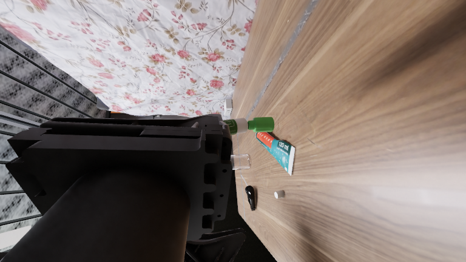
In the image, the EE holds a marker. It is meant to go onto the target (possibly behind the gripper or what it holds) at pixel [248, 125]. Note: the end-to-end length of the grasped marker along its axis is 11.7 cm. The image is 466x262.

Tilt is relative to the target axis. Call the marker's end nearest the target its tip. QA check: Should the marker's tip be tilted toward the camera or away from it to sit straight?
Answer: The tip should be tilted 20° toward the camera.

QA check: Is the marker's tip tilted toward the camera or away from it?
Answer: The tip is tilted 20° away from the camera.

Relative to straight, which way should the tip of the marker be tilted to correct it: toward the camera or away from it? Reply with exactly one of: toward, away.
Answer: toward

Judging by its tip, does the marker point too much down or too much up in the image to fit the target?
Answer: up

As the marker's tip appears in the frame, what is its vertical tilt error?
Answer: Tip tilted up
